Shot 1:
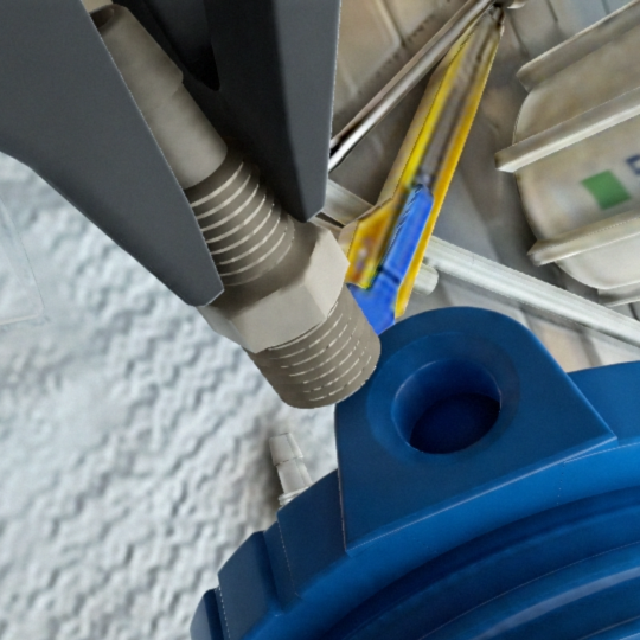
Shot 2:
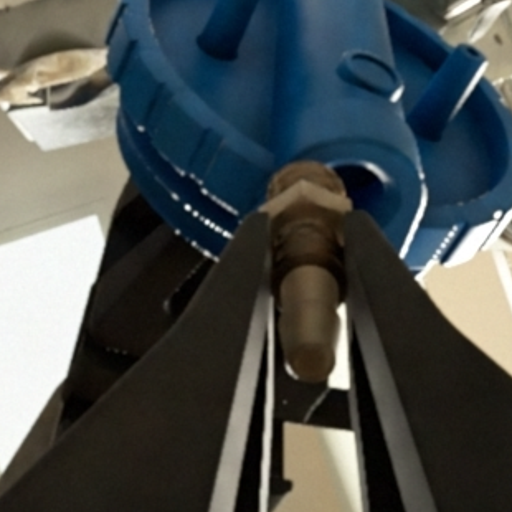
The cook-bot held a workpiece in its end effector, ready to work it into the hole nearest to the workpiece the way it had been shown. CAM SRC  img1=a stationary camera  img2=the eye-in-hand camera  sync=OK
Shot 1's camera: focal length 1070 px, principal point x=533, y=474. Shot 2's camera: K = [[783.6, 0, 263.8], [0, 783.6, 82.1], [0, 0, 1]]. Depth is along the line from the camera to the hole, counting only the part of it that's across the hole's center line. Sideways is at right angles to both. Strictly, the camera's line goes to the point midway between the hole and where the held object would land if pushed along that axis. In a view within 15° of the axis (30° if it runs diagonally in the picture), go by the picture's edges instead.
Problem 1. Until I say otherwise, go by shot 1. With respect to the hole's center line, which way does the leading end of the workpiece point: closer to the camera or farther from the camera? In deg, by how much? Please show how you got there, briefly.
Leading end at x=330, y=368
30 mm back along its center line: x=187, y=159
If it were straight, that would be at x=222, y=189
The difference has a component of 50.5 px farther from the camera
At about 7.23 px/mm, that's 50.5 / 7.23 = 7.0 mm
Its back end leans asin(7.0 / 30) = 13° that way, so its leading end points closer to the camera
Answer: Closer, 13 degrees
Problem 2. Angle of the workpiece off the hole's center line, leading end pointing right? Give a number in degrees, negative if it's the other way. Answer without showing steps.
4
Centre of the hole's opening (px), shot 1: x=442, y=396
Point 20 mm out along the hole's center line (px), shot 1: x=396, y=296
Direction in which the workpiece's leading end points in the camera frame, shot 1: [0.32, 0.60, 0.73]
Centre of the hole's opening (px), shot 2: x=349, y=199
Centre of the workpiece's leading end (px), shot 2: x=305, y=194
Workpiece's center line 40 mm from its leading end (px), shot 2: x=311, y=339
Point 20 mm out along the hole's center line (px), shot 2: x=355, y=280
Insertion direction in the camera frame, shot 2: [0.04, -0.53, 0.85]
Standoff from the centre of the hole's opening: 8.1 mm
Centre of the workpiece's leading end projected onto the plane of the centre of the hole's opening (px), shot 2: x=305, y=165
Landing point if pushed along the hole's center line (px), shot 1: x=352, y=405
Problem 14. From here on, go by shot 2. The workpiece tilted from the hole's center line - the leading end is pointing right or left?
Left
